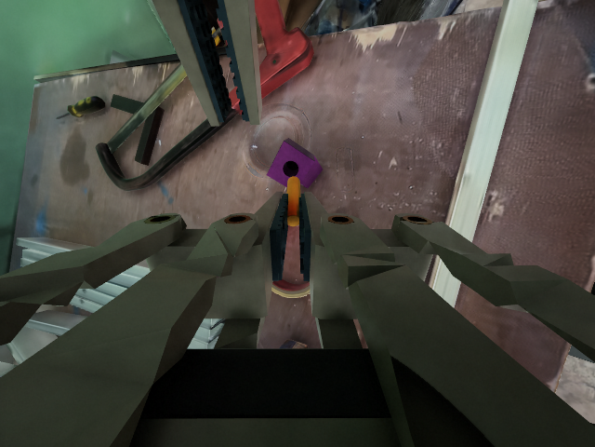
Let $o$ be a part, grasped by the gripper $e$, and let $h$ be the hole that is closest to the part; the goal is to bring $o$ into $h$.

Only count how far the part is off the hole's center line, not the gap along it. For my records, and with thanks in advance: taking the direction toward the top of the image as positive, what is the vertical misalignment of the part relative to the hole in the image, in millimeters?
-4.3 mm
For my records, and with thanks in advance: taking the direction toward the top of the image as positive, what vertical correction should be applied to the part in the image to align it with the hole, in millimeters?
+4.3 mm
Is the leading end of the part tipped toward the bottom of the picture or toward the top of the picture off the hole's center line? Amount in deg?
Up, 15°
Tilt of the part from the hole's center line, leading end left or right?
Left
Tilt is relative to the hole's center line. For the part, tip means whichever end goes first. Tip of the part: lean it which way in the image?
Right
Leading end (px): (293, 180)
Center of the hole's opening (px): (290, 169)
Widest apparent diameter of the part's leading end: 11 px
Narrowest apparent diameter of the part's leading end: 10 px
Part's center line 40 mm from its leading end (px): (293, 216)
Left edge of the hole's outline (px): (282, 169)
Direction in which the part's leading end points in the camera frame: [-0.01, -0.70, 0.71]
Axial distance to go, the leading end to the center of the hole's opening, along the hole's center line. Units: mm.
Unclear from nearly end-on: about 14 to 29 mm. A side view would help.
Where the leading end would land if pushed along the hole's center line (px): (295, 174)
